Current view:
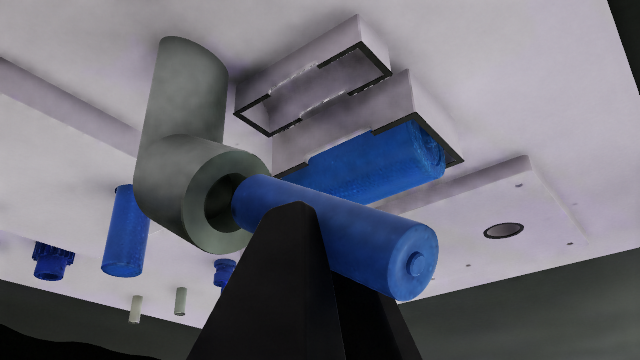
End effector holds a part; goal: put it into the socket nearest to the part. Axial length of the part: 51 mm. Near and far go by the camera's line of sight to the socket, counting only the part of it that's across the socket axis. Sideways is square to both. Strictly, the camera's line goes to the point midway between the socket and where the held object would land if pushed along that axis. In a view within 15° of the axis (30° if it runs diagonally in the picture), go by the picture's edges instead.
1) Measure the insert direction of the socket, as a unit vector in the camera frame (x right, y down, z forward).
[-0.67, -0.20, 0.72]
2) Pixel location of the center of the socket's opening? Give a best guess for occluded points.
[231, 203]
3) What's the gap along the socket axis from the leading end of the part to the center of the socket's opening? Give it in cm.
0.6 cm
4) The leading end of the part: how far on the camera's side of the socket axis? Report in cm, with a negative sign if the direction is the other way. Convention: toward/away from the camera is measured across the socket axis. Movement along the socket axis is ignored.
-0.2
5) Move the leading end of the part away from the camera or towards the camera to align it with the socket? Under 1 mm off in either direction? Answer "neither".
towards
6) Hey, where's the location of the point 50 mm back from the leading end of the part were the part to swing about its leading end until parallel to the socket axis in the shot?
[416, 267]
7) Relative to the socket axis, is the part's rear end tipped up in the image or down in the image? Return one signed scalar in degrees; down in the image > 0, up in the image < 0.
-1
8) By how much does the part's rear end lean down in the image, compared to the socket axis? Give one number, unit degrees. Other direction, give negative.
-1
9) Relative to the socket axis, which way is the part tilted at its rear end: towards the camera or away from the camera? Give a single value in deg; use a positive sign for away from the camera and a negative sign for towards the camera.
-1
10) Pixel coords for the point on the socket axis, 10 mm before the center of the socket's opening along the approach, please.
[254, 212]
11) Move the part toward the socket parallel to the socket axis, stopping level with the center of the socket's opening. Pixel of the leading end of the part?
[241, 196]
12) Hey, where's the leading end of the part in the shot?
[254, 202]
